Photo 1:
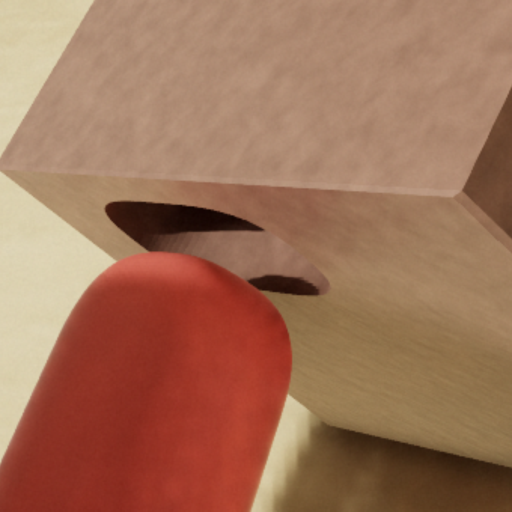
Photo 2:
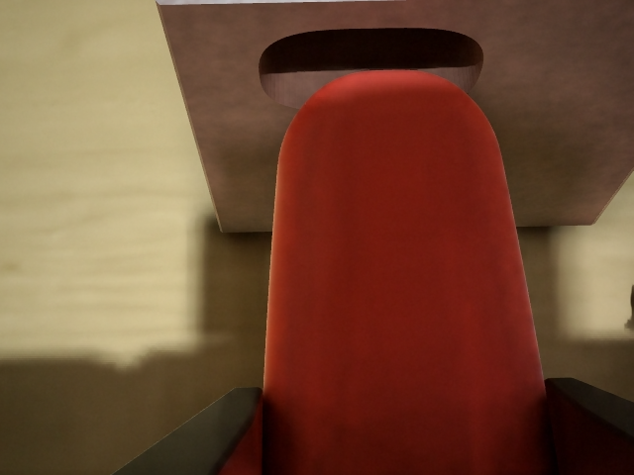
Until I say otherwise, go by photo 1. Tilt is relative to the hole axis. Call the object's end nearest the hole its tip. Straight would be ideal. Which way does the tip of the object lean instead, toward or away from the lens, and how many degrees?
Toward the lens, 4.0°

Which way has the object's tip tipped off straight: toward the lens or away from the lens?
Toward the lens, by 4.0°.

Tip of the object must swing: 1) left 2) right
2

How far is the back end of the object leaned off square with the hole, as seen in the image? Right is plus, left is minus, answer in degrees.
6.4°

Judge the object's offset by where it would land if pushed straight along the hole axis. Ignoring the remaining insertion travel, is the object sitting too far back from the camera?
No.
